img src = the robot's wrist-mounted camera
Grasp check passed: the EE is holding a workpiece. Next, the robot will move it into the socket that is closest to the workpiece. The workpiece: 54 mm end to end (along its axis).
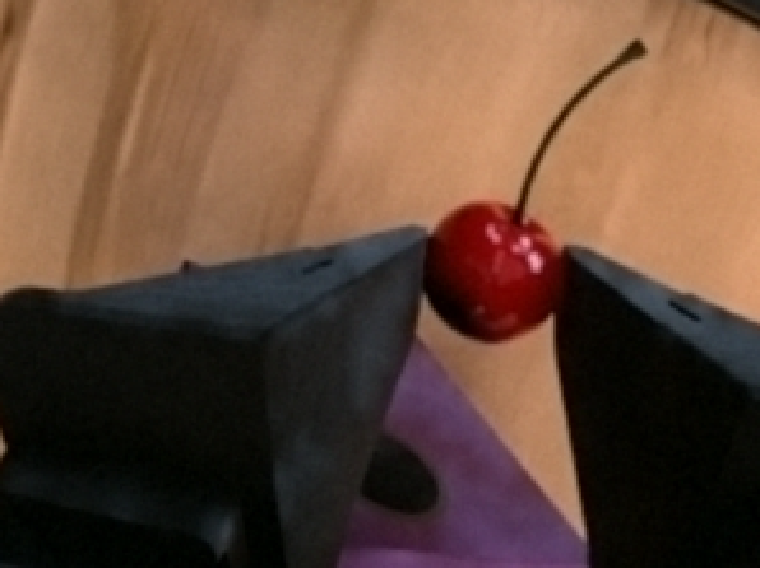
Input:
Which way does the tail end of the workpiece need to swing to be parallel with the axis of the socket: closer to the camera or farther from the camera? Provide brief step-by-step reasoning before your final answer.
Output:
If it were straight, the workpiece would be seen about 75° from end-on
It's seen about 66° from end-on
Its tail end leans 75 - 66 = 9° closer to the camera, so its leading end points farther from the camera
Final answer: Farther
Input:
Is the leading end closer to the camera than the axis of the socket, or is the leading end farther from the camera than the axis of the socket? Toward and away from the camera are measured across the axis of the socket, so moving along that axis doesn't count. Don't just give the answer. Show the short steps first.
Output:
Leading end at (463, 324), socket at (381, 466)
Gap along the axis ≈ 31.7 mm
Pushed straight in, it lands at (378, 471)
Its miss has a component of 5.6 px closer to the camera
Scale that way ≈ 2.52 px/mm
Offset = 5.6 / 2.52 = 2.2 mm
Final answer: Closer
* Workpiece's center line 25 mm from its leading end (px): (535, 195)
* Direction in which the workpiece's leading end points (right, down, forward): [-0.47, 0.81, 0.35]
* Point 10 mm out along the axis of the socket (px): (406, 423)
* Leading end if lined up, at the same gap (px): (465, 321)
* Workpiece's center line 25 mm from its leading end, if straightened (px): (539, 193)
